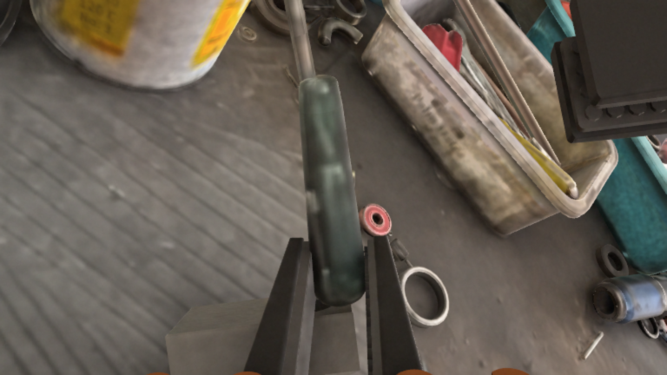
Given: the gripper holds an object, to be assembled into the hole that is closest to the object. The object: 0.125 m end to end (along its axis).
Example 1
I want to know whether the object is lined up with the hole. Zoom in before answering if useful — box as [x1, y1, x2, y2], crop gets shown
[180, 110, 430, 360]
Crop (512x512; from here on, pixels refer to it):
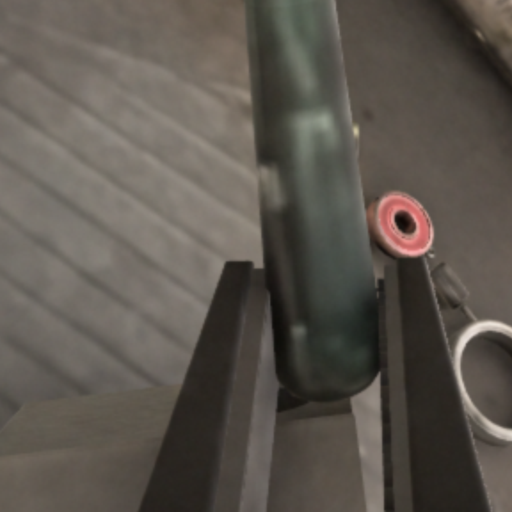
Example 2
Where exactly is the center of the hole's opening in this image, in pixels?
(246, 404)
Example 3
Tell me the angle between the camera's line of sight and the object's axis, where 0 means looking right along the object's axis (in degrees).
54.9°
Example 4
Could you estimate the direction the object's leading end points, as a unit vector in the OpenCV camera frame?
[0.12, 0.91, 0.40]
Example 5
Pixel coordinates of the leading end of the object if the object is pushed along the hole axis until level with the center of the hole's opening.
(334, 405)
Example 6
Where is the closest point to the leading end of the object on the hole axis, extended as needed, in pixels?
(245, 394)
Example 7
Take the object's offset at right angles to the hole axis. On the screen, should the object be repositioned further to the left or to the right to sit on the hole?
It should be repositioned further to the left.
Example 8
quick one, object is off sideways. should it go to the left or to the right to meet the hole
to the left
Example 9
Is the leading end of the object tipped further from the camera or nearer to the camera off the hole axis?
further
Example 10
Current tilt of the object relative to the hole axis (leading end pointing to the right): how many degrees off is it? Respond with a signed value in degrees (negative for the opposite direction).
+1.4
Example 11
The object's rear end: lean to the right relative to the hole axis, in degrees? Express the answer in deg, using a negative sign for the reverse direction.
-1.4
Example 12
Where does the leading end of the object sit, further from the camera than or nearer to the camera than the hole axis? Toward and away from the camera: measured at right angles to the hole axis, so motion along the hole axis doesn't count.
nearer
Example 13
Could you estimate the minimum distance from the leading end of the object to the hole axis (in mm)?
16 mm
